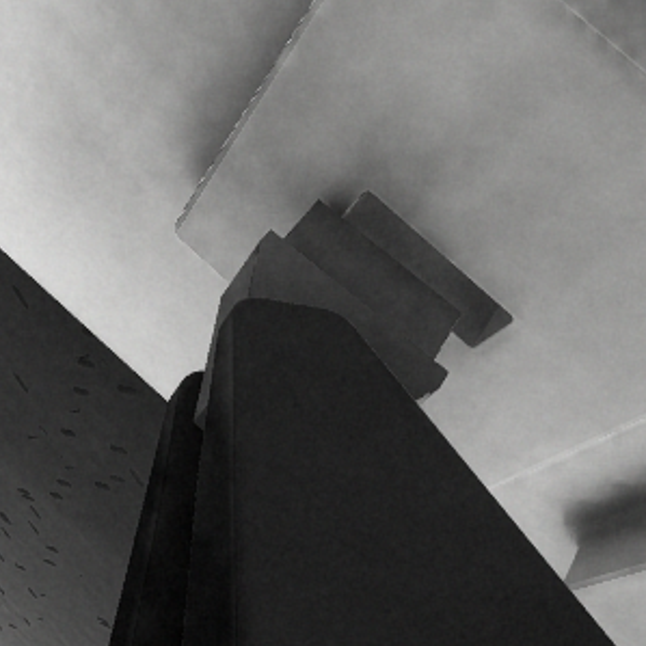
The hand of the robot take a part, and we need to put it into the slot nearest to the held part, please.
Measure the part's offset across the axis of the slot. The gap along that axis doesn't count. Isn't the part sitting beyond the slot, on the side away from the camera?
Yes
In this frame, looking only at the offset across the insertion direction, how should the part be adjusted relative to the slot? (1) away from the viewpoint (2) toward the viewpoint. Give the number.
2
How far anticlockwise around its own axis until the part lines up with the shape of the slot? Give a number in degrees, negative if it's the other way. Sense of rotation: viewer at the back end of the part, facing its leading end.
-2.9
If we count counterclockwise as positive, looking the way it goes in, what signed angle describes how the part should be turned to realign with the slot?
-2.9°
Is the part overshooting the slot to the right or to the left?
left
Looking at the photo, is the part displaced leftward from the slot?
Yes
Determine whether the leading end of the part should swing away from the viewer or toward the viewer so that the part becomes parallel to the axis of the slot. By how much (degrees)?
toward, 6.2 degrees
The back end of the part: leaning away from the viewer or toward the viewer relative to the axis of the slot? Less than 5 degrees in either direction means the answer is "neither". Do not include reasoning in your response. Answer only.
toward
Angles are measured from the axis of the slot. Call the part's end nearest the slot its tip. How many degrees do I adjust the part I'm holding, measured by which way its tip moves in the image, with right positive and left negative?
1.9°
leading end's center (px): (373, 273)
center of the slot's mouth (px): (419, 271)
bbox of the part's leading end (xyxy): [290, 199, 462, 345]
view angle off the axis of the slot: 46.8 degrees
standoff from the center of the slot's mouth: 0.002 m
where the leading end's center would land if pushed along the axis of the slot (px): (381, 263)
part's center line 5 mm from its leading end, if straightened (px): (350, 302)
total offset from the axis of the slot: 0.004 m
